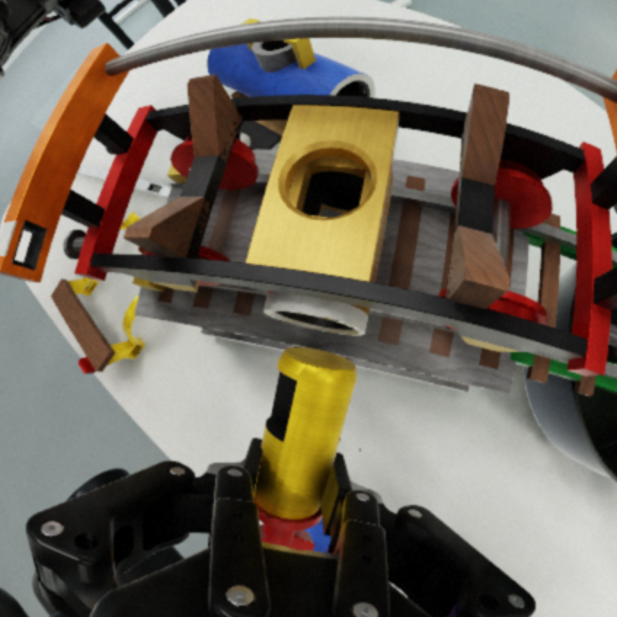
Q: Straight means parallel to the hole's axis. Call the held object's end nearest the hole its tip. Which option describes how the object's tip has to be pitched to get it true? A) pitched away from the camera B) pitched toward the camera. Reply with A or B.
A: A

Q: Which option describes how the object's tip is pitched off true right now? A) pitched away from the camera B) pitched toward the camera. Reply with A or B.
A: B

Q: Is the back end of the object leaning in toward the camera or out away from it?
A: away

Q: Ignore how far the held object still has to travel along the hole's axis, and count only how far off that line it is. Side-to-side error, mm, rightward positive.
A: 5.5 mm
